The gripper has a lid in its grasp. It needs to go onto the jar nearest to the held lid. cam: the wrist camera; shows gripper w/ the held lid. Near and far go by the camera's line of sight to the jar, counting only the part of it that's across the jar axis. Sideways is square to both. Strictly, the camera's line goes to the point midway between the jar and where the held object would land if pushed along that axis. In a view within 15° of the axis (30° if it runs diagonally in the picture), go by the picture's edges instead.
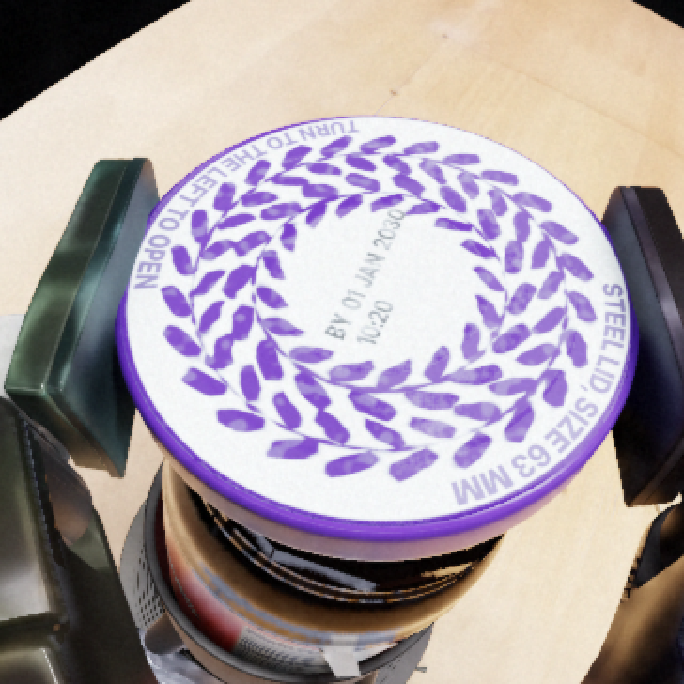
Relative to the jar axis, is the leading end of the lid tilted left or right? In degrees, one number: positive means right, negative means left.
11

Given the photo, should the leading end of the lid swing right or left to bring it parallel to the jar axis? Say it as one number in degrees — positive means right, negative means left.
-11

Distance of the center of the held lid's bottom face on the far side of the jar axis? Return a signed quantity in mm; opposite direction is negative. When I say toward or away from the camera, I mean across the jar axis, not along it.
-2.7

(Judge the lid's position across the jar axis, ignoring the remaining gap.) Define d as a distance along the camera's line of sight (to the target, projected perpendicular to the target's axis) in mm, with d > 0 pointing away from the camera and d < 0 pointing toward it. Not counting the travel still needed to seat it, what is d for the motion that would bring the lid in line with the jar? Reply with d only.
2.7

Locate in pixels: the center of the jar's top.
(376, 404)

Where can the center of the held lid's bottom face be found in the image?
(376, 322)

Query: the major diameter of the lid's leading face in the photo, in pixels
485

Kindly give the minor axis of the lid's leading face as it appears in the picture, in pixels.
399

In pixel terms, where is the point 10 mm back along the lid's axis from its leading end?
(381, 273)

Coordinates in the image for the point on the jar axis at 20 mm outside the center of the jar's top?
(410, 340)

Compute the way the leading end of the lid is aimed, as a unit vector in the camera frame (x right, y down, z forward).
[-0.03, 0.71, 0.71]

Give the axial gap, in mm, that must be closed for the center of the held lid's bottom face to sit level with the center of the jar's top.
24.0 mm

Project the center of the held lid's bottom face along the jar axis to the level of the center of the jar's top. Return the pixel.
(341, 403)
